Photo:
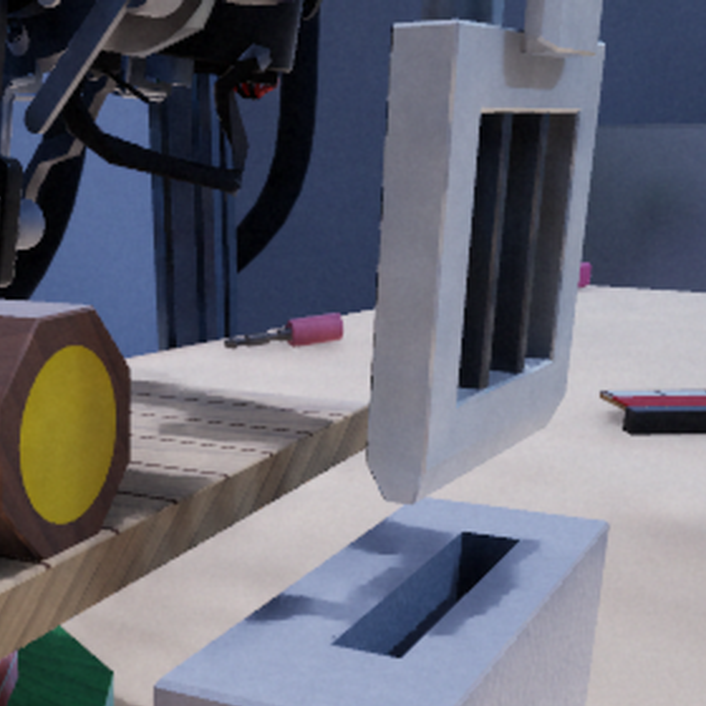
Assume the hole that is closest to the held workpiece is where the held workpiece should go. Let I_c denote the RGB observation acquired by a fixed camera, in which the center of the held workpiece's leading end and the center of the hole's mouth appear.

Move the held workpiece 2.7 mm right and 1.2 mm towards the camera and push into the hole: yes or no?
No. That move goes the wrong way. Twist the held workpiece 4 degrees counterclockwise, as seen from its upper end. Shift the held workpiece 2.7 mm left and 1.2 mm towards the camera. Then slide it straight in.

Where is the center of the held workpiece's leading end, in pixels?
(473, 461)

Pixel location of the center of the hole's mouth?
(436, 586)

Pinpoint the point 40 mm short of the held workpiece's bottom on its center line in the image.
(509, 56)

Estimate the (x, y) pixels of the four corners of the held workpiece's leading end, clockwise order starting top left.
(375, 502), (517, 424), (552, 428), (416, 508)

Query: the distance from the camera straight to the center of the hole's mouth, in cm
14.6 cm

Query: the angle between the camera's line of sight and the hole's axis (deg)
71 degrees

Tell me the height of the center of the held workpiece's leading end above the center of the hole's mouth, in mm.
14.1 mm

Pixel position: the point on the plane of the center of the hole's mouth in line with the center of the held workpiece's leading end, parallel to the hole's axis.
(461, 584)
